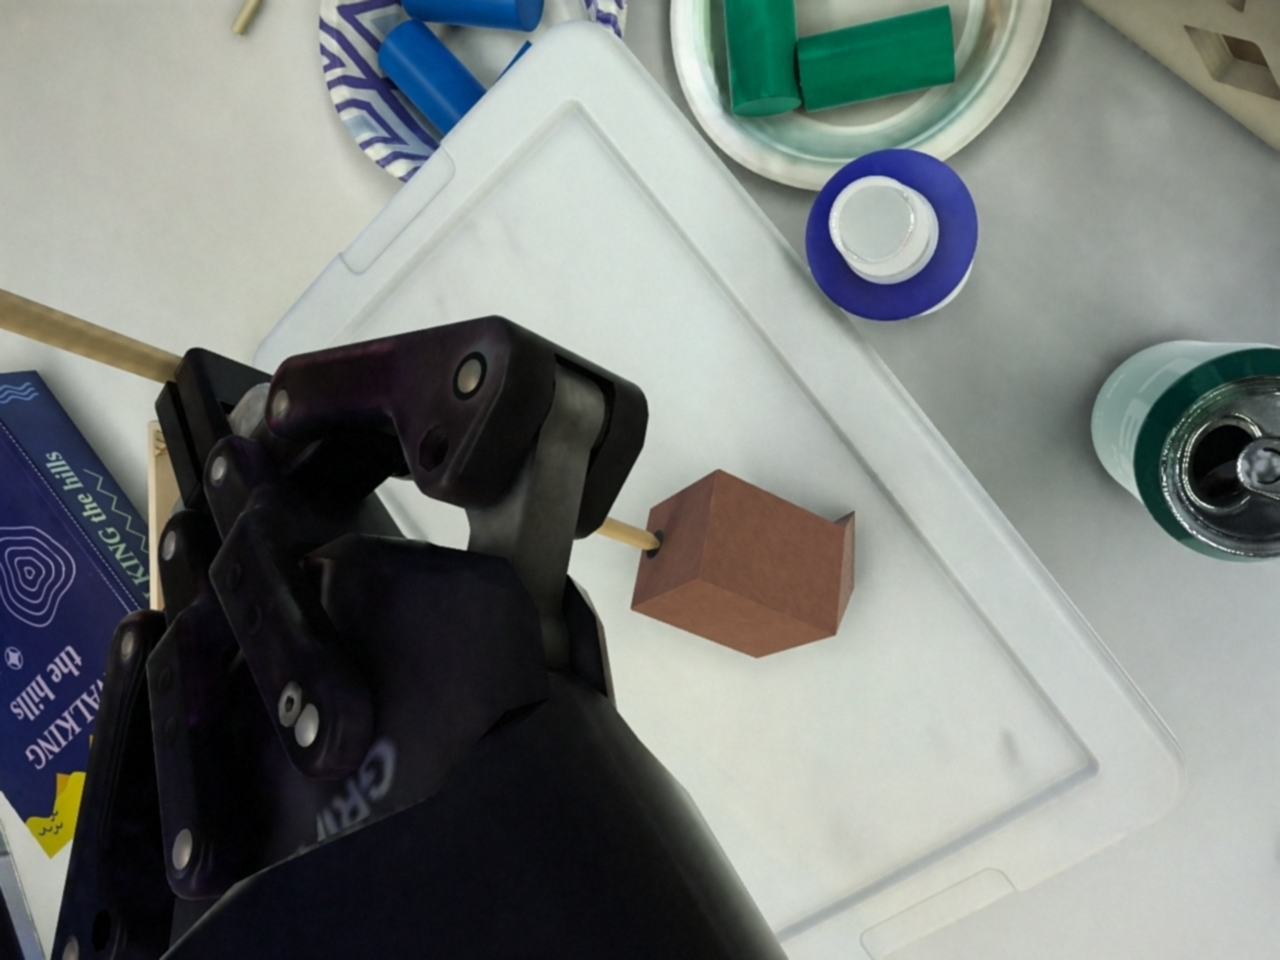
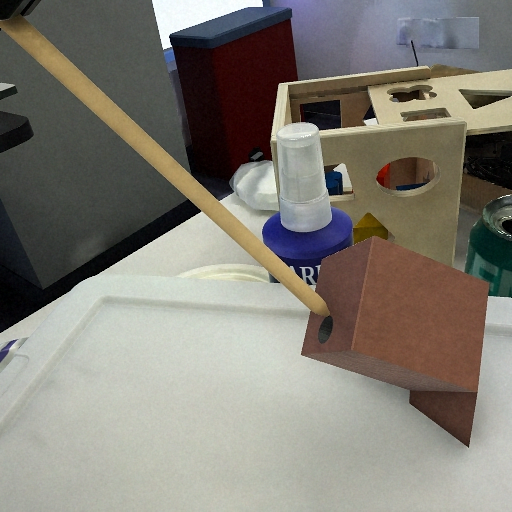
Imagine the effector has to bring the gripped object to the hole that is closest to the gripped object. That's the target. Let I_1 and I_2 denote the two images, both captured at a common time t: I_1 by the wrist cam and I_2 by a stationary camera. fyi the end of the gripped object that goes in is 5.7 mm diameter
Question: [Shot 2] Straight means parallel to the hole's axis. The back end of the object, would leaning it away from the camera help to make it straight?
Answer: Yes
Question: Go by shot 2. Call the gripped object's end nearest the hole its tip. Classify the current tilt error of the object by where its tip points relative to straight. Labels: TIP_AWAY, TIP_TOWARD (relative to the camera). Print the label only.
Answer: TIP_AWAY
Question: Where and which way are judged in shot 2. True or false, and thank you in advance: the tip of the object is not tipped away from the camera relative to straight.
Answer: False
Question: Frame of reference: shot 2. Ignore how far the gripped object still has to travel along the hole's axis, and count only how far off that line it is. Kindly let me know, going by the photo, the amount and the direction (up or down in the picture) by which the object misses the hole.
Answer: Up, 5 mm
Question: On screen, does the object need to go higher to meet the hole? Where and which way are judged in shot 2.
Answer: No
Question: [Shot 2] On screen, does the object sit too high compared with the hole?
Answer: Yes
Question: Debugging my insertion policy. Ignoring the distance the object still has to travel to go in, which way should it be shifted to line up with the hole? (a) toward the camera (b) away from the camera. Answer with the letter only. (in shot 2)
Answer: b
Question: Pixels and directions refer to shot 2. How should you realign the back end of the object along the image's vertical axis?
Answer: Tilt it down
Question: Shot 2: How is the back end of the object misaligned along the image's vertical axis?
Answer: Tilted up
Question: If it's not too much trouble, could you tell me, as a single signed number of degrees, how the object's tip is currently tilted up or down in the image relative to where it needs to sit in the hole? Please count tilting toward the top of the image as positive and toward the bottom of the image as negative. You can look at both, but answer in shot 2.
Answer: -20°
